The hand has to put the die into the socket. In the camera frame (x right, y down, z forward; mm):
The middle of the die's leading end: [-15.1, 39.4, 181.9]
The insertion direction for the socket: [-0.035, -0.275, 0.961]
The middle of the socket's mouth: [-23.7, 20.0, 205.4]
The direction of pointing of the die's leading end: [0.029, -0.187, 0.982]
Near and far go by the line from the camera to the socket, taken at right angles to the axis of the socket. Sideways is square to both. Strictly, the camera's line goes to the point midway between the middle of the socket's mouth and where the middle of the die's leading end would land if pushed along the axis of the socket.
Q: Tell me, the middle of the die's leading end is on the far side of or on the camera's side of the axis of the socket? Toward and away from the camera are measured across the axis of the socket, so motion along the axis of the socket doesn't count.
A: far side
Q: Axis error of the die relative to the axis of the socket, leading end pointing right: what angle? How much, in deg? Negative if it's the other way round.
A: 4
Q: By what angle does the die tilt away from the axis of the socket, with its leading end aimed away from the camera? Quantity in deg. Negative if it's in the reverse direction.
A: 5
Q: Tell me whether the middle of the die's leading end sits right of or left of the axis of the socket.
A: right
